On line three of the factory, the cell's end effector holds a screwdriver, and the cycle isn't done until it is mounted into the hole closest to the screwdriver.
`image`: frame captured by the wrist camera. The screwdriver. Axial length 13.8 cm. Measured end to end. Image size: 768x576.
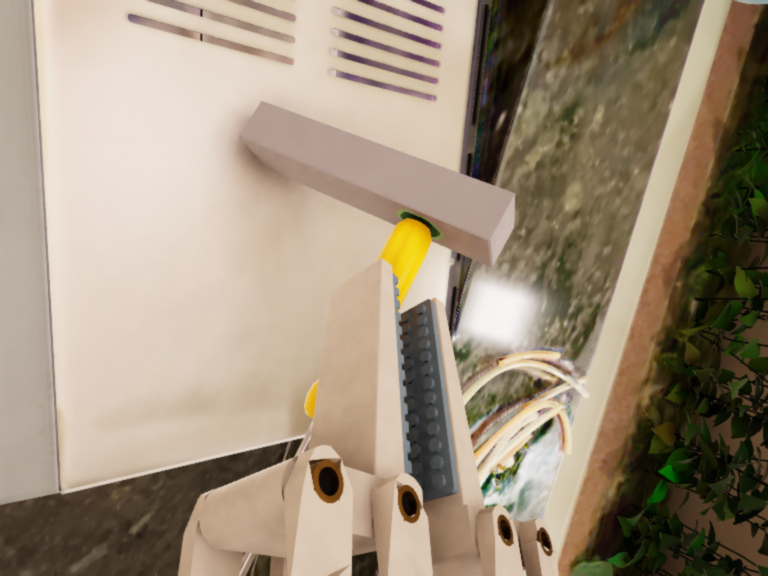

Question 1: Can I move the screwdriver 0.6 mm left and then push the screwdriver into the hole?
No. That move goes the wrong way. Swing the screwdriver's back end 3 degrees left and 3 degrees to the far side, pivoting on its leading end. Shift the screwdriver 0.6 mm right. Then slide it straight in.
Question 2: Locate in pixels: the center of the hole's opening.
[419, 224]
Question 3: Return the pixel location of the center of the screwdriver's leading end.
[417, 224]
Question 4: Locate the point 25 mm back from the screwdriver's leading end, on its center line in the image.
[382, 294]
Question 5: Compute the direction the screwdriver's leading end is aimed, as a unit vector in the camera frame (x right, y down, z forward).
[0.45, -0.87, 0.19]
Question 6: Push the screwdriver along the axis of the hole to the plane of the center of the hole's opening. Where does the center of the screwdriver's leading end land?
[418, 223]
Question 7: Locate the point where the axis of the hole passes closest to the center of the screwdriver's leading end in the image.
[419, 225]
